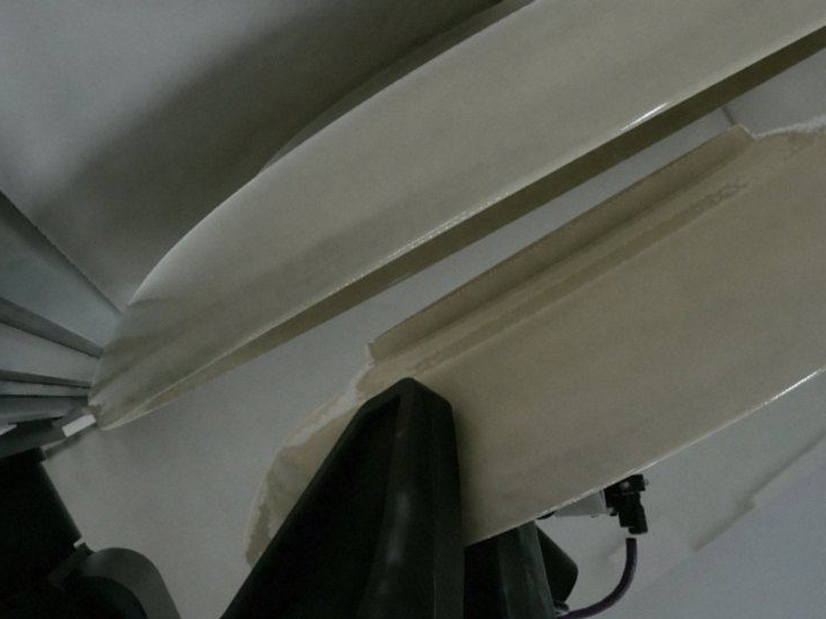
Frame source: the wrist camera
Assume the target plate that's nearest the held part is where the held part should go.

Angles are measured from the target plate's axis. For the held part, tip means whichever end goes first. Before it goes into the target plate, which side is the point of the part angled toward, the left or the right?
It's angled toward the left.
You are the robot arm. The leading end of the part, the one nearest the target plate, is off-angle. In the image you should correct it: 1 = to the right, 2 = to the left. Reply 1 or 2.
1
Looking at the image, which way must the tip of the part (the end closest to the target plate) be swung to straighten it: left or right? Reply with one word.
right
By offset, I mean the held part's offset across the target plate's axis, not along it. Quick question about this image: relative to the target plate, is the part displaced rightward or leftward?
It's displaced rightward.
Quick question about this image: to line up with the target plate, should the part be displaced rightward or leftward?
It should be displaced leftward.
